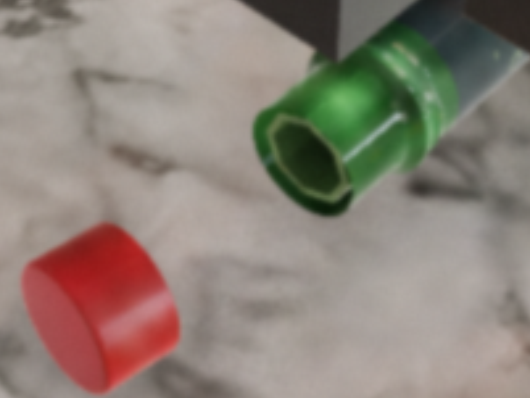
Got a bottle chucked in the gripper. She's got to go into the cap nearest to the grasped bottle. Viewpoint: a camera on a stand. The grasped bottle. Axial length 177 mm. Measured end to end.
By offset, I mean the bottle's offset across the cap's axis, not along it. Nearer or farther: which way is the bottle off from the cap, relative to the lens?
Nearer
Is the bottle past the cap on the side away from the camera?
No
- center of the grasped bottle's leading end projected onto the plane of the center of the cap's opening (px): (134, 262)
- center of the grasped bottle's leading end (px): (301, 162)
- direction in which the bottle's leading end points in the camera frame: [-0.66, 0.53, -0.53]
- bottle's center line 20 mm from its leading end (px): (374, 101)
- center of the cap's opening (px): (134, 286)
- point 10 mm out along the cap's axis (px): (183, 256)
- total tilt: 7.6°
